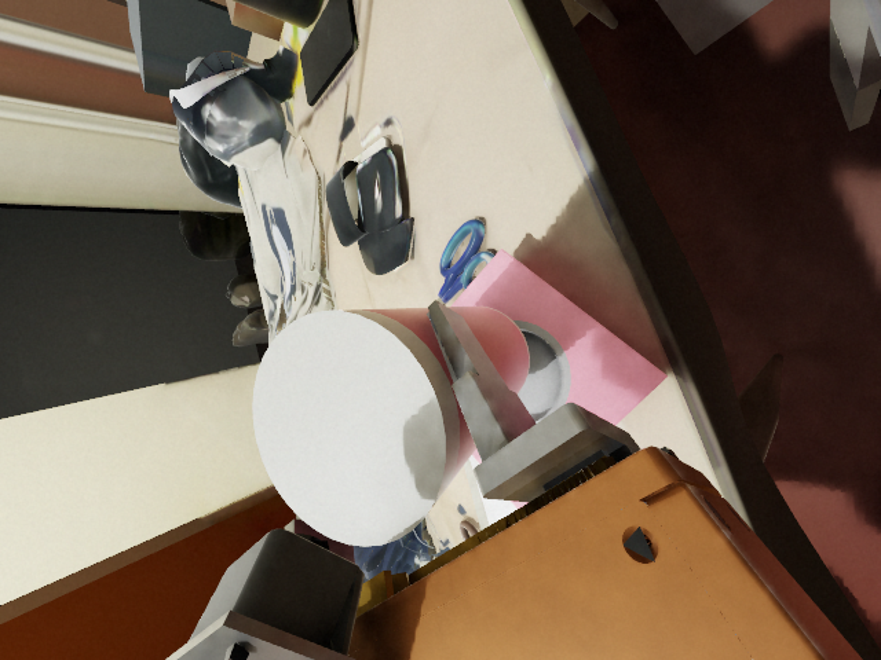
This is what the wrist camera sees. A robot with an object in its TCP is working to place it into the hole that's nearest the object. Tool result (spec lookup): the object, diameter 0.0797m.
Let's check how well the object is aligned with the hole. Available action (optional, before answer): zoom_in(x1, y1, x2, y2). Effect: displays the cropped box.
zoom_in(270, 110, 610, 450)
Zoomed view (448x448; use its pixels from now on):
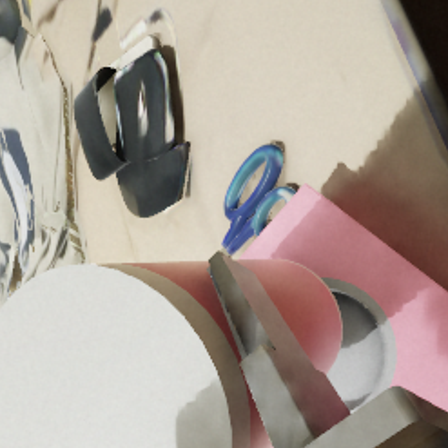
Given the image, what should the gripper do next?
Swing the object's tail end 14° up in the image and 5° away from the camera, pivoting on its leading end. Shift the object 6.6 mm down in the image and 20.7 mm toward the camera. Then push it straight in.
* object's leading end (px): [272, 327]
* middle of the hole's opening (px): [316, 350]
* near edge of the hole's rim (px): [383, 369]
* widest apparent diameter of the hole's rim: 131 px
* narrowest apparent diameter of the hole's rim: 128 px
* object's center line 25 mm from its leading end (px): [258, 334]
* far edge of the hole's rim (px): [258, 334]
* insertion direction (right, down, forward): [0.42, 0.18, 0.89]
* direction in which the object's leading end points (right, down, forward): [0.39, -0.07, 0.92]
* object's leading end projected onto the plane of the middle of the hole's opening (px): [288, 332]
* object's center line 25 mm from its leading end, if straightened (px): [257, 322]
